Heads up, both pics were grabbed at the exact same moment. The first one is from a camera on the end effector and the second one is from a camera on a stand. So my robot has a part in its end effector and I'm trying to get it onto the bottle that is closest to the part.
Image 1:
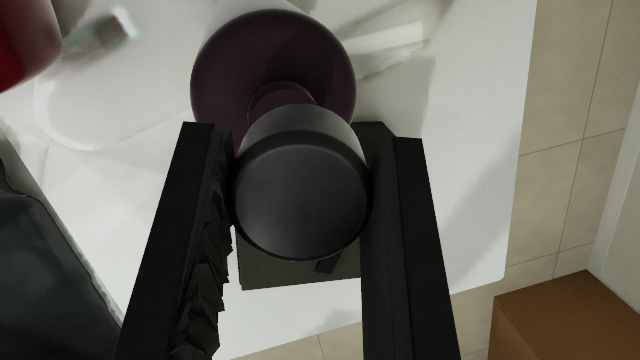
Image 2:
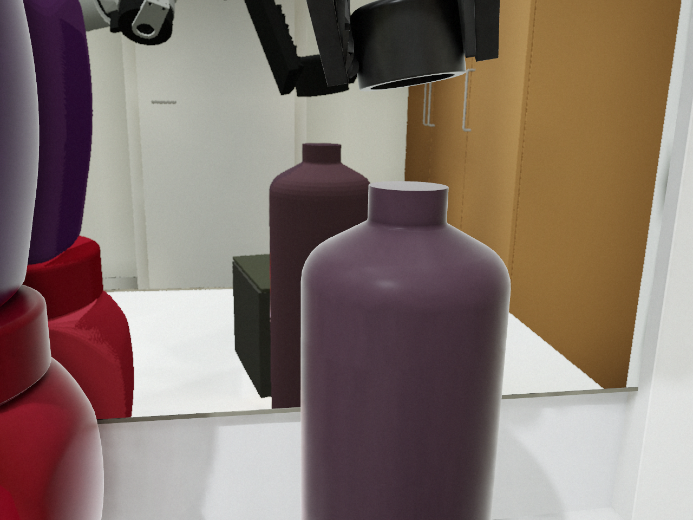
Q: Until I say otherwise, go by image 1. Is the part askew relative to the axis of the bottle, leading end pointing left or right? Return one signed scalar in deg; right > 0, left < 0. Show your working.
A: Leading end at x=301, y=163
20 mm back along its center line: x=300, y=198
If it were straight, that would be at x=315, y=202
The difference has a component of 12.9 px left
At about 4.33 px/mm, that's 12.9 / 4.33 = 3.0 mm
Its back end leans asin(3.0 / 20) = 9° that way, so its leading end points right
So: 9
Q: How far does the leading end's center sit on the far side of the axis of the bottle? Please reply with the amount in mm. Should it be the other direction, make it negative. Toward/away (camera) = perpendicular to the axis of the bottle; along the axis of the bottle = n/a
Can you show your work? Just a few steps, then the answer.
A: Image 1: leading end at x=301, y=163, bottle at x=286, y=125
Image 2: leading end at x=412, y=82, bottle at x=408, y=185
Let g be the gap along the axis, d the offset away from image 1's camera, and s the offset to the right in image 1
s ≈ 0.5 mm
In image 1 it looks 11.1 mm out along the axis: 0.38 g + 0.92 d = 11.1
In image 2 it looks 32.6 mm out along the axis: 0.99 g - 0.11 d + 0.04 s = 32.6
Solving: g = 32.7 mm, d = -1.5 mm
So: -1.5
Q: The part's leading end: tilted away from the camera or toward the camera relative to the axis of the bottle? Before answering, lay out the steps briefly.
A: Leading end at x=301, y=163
20 mm back along its center line: x=300, y=198
If it were straight, that would be at x=315, y=202
The difference has a component of 7.2 px toward the camera
At about 3.58 px/mm, that's 7.2 / 3.58 = 2.0 mm
Its back end leans asin(2.0 / 20) = 6° that way, so its leading end points away from the camera
So: Away
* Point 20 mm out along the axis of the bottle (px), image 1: x=294, y=149
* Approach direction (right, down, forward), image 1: [-0.20, -0.49, 0.85]
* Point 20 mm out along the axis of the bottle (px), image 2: x=411, y=123
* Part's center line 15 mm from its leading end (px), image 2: x=405, y=32
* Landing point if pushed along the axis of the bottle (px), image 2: x=407, y=185
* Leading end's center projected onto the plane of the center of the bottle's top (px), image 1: x=286, y=121
